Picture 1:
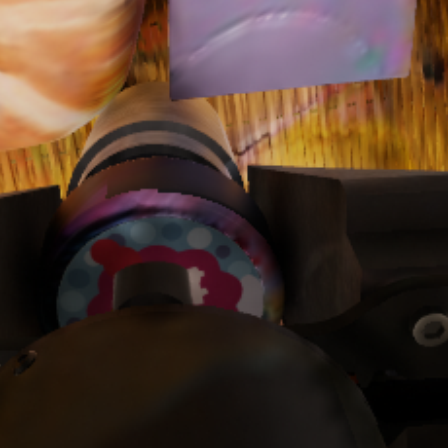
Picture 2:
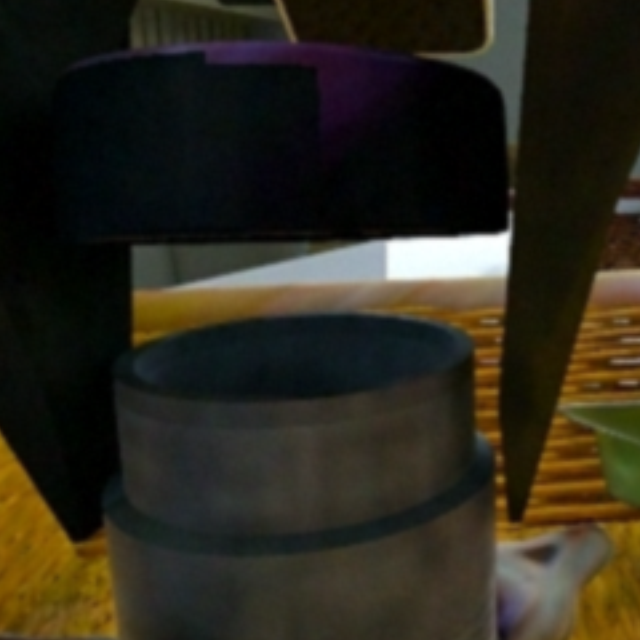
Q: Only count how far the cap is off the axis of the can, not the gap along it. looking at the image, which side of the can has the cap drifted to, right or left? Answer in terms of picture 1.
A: right
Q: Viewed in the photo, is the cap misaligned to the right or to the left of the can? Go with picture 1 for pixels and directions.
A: Right
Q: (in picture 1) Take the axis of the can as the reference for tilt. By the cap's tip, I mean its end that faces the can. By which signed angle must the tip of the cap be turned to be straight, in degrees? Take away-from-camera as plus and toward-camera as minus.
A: +8°
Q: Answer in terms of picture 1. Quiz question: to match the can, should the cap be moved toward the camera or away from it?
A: Toward it
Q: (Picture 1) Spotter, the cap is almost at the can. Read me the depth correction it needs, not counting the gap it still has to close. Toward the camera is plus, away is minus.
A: +3.1 mm
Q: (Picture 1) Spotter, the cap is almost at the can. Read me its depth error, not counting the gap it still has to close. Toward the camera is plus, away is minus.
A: -3.1 mm
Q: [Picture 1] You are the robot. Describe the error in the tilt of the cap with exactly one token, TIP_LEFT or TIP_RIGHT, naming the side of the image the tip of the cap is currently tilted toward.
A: TIP_LEFT
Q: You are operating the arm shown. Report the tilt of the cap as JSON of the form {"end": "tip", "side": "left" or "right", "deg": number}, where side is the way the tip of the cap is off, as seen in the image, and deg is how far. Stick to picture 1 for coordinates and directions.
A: {"end": "tip", "side": "left", "deg": 2}
